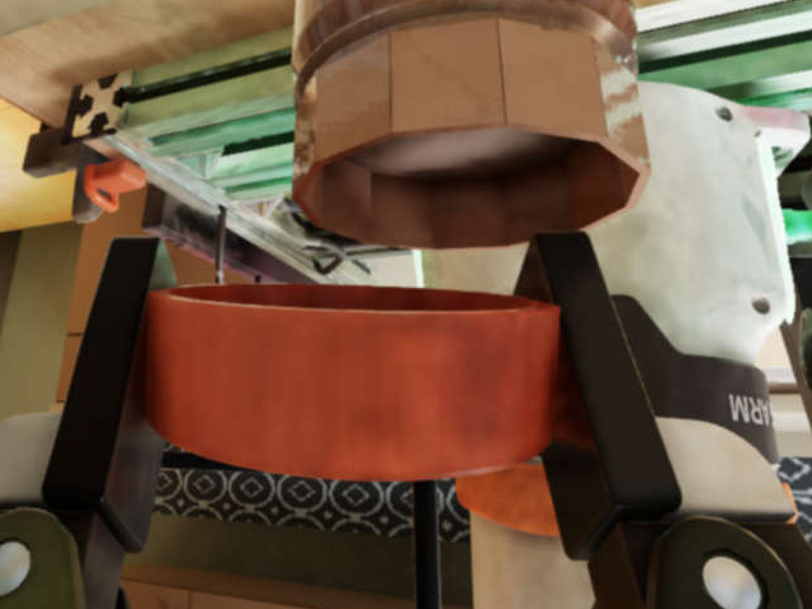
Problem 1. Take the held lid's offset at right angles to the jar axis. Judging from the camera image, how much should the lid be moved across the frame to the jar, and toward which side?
16.5 mm toward the right

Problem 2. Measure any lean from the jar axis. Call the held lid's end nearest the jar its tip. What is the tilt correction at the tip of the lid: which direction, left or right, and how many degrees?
Left, 1.7°

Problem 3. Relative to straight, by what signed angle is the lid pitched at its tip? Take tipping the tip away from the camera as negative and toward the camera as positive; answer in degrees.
+17.2°

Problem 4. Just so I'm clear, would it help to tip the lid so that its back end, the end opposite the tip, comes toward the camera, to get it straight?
Yes
